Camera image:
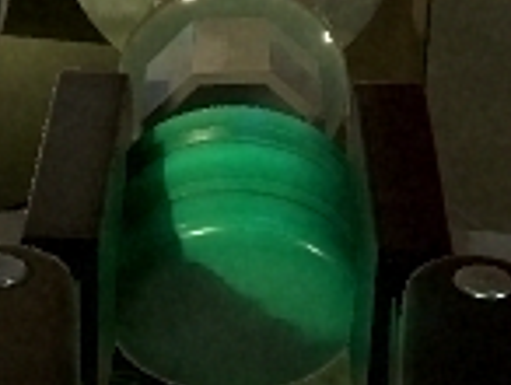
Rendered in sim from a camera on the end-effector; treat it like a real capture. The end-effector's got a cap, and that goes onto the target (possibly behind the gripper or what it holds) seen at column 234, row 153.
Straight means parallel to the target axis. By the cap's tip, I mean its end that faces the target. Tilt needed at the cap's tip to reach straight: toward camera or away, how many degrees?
Away, 15°
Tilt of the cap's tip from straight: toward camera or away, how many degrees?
Toward, 15°
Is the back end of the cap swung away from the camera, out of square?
Yes
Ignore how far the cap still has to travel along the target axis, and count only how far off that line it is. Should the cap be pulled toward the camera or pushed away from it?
pulled
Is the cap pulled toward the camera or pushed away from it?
pushed
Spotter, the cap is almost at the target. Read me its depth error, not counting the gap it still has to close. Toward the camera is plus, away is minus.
-2 mm
